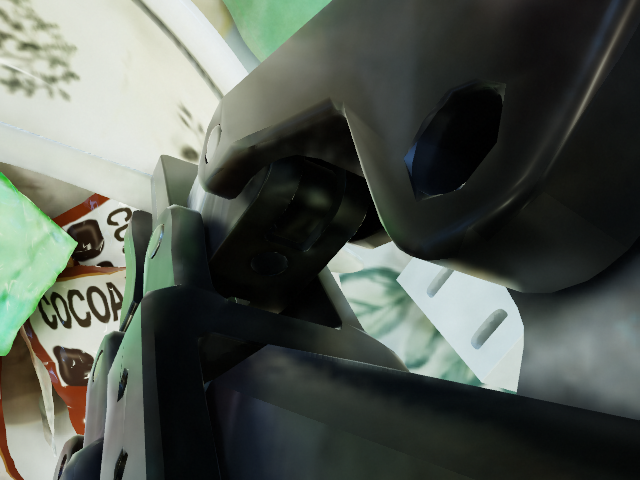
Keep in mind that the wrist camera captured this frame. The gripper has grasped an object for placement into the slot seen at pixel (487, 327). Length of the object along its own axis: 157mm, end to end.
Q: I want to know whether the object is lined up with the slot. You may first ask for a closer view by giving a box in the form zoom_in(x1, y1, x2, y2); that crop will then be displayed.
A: zoom_in(300, 190, 570, 460)
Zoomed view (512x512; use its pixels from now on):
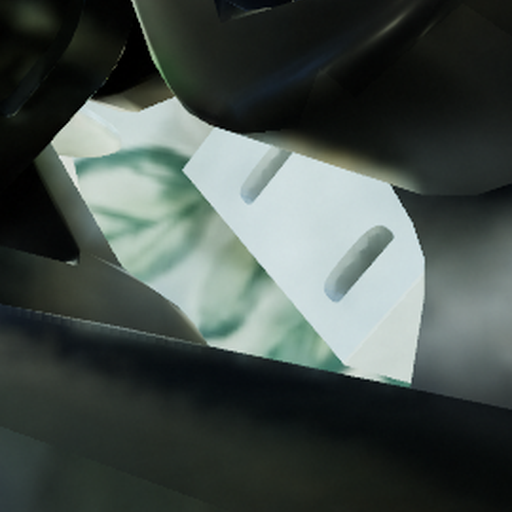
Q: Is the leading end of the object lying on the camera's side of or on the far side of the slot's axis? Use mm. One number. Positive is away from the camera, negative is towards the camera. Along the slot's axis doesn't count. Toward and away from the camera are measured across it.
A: 8.6
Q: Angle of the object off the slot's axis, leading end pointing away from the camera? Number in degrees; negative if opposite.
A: -15
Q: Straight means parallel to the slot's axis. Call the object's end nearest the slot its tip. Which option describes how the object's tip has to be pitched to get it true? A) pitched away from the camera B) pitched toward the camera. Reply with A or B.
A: A
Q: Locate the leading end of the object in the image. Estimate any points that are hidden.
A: (119, 146)
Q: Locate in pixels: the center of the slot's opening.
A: (356, 261)
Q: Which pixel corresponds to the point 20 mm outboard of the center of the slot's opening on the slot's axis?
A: (280, 232)
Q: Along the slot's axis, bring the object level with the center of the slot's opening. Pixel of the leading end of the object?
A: (320, 228)
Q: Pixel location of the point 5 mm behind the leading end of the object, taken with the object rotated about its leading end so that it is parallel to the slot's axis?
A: (93, 136)
